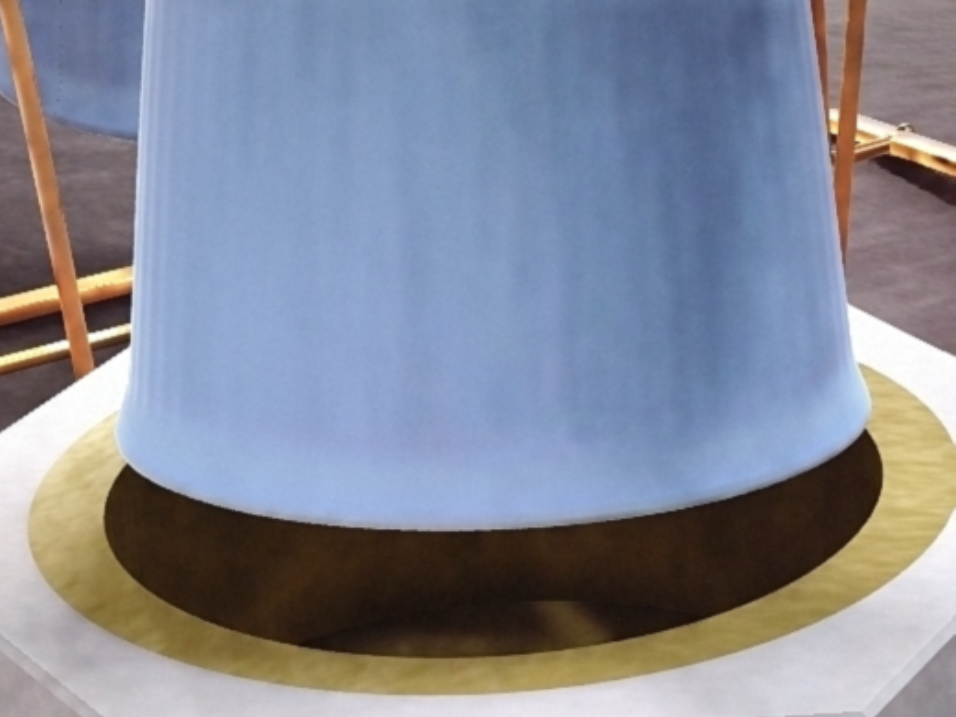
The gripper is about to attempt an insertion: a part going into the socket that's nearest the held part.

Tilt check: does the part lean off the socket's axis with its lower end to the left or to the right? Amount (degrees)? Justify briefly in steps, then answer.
Lower end at [492, 420]
30 mm back along its center line: [481, 155]
If it were straight, that would be at [474, 166]
The difference has a component of 7.7 px to the right
At about 9.2 px/mm, that's 7.7 / 9.2 = 0.8 mm
Its top leans asin(0.8 / 30) = 2° that way, so its lower end points to the left
Answer: Left, 2°
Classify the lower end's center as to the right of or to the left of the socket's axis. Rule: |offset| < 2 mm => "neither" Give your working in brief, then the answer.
Lower end at [492, 420], socket at [491, 484]
Gap along the axis ≈ 7.8 mm
Pushed straight in, it lands at [496, 483]
Its miss has a component of 4.8 px to the right
Scale that way ≈ 8.96 px/mm
Offset = 4.8 / 8.96 = 0.5 mm
Answer: neither
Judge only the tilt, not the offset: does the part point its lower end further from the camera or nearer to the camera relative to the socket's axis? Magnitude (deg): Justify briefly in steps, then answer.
Lower end at [492, 420]
30 mm back along its center line: [481, 155]
If it were straight, that would be at [474, 166]
The difference has a component of 12.0 px further from the camera
At about 3.14 px/mm, that's 12.0 / 3.14 = 3.8 mm
Its top leans asin(3.8 / 30) = 7° that way, so its lower end points nearer to the camera
Answer: Nearer, 7°
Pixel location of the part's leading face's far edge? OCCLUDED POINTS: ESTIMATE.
[484, 325]
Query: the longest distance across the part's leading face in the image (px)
756 px
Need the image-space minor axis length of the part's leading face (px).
207 px
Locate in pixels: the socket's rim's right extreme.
[881, 457]
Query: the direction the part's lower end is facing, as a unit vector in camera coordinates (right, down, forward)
[0.04, 0.96, 0.28]
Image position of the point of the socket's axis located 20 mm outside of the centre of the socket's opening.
[480, 318]
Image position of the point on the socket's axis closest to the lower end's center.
[487, 420]
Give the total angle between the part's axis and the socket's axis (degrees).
8°
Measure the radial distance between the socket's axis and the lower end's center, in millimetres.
0.5 mm
